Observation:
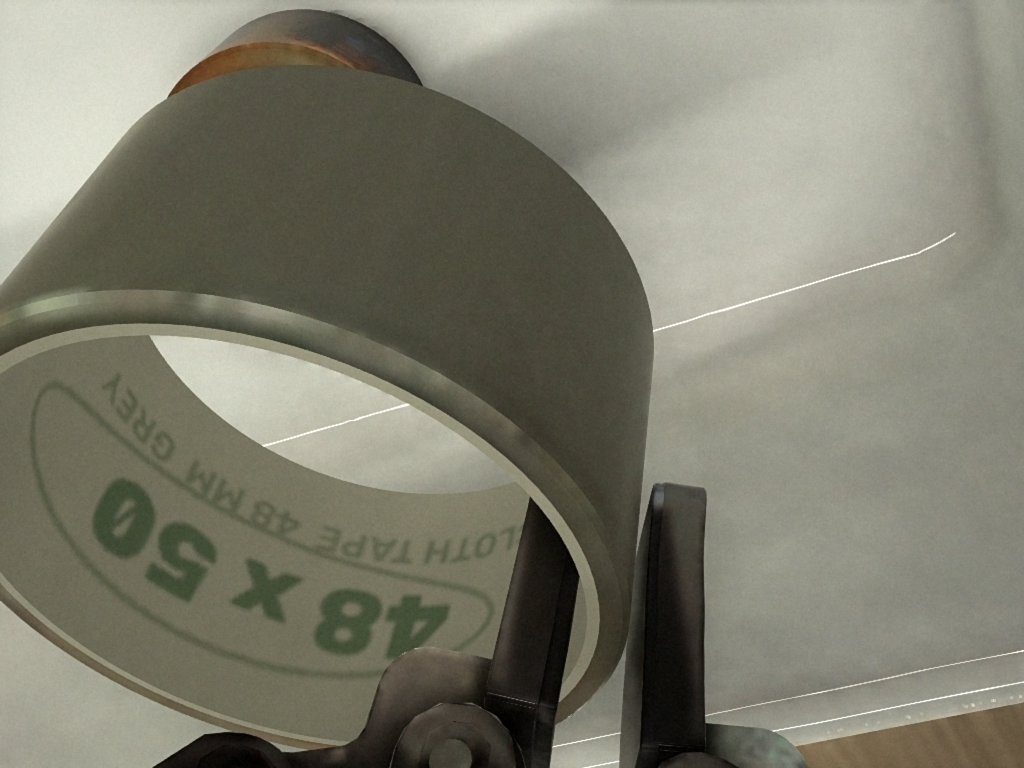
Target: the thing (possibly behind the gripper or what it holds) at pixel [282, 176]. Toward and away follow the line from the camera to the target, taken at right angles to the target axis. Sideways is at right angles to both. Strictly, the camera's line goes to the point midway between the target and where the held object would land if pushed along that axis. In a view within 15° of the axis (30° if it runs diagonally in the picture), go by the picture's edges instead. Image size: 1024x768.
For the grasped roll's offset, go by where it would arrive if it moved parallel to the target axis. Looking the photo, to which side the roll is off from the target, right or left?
Right
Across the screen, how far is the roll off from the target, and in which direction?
24 mm to the right
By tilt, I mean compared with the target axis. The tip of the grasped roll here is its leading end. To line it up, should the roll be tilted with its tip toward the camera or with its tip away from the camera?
Tilt it 11° with its tip away from the camera.
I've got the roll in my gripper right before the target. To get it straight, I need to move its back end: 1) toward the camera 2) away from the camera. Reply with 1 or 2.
1
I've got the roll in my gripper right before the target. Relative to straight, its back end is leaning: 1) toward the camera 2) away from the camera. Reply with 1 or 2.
2
